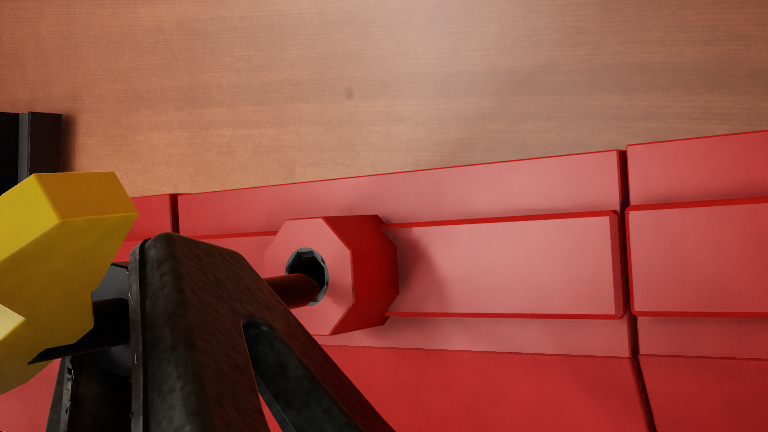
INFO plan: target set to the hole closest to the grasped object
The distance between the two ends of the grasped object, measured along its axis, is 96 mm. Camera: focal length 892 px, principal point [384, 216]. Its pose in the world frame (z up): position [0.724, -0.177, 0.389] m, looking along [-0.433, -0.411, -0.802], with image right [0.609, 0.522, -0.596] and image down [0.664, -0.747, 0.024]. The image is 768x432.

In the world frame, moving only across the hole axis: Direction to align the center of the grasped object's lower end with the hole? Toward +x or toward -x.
-x

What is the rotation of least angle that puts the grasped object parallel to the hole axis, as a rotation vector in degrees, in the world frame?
[10, -10, 0]

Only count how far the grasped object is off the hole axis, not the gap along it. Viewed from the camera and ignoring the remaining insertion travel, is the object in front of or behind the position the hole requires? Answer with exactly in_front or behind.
in_front

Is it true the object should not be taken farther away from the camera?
No

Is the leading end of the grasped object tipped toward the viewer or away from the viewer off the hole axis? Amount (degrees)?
14° away

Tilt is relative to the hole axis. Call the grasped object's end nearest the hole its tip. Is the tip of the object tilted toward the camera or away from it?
away

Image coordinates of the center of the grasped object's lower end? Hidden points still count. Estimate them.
[314, 287]

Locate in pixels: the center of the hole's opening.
[306, 276]

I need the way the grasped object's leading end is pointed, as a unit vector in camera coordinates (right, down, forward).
[0.38, 0.00, 0.92]

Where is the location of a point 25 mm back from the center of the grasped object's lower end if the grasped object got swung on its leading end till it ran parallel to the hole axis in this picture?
[211, 301]

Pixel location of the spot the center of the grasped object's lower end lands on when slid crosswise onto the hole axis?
[299, 277]

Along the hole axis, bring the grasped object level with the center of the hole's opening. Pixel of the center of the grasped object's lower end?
[321, 286]
